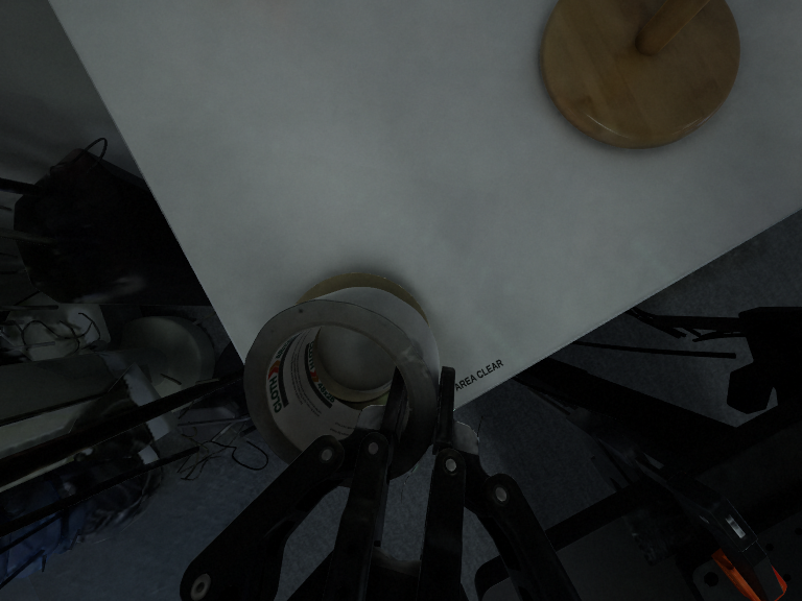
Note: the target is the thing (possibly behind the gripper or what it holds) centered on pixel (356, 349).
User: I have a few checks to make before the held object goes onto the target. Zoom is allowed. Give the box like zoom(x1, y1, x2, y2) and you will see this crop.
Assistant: zoom(240, 180, 550, 490)
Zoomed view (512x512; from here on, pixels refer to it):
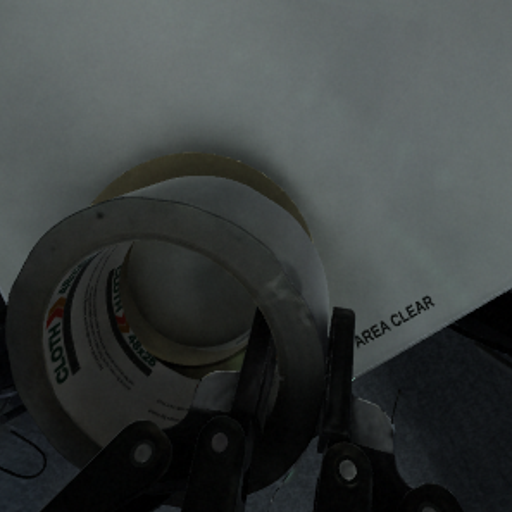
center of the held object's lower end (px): (204, 296)
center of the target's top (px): (191, 278)
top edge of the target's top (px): (192, 151)
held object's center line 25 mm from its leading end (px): (183, 325)
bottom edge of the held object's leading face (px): (211, 407)
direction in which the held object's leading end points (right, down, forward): [0.16, -0.17, 0.97]
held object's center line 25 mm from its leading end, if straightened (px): (194, 310)

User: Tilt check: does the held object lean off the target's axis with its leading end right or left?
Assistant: right

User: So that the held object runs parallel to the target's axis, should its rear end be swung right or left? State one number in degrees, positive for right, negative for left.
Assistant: +9

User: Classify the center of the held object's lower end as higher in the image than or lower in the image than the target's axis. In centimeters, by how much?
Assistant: 0.50 cm lower

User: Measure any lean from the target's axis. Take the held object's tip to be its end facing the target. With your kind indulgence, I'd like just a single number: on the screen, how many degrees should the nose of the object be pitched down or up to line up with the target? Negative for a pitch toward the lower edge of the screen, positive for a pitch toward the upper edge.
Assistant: -12°

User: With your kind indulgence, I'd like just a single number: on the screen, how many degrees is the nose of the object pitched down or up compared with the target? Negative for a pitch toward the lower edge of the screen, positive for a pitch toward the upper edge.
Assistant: +12°

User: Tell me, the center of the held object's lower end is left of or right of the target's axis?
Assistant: right
